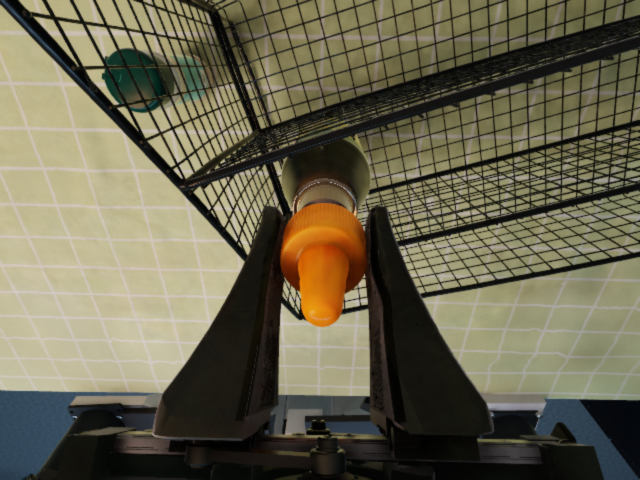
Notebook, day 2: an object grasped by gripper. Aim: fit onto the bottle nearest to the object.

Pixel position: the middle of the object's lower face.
(324, 239)
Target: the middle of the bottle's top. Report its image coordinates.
(324, 213)
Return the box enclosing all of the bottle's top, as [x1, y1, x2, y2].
[297, 187, 351, 237]
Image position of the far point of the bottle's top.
(323, 237)
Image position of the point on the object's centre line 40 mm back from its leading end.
(322, 307)
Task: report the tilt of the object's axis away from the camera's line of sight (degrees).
28°
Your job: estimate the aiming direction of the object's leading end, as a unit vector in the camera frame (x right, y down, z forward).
[0.03, -0.48, 0.88]
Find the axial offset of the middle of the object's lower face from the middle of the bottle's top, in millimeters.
31.3 mm
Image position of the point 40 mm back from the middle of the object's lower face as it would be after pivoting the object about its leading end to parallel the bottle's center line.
(322, 305)
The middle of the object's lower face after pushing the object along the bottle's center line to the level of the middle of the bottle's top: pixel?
(325, 209)
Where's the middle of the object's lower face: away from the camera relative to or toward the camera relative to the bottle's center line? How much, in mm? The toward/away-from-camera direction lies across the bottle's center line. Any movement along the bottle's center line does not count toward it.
toward, 1.9 mm
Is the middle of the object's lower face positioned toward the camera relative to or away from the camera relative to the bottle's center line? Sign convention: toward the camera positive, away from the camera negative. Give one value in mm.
1.9
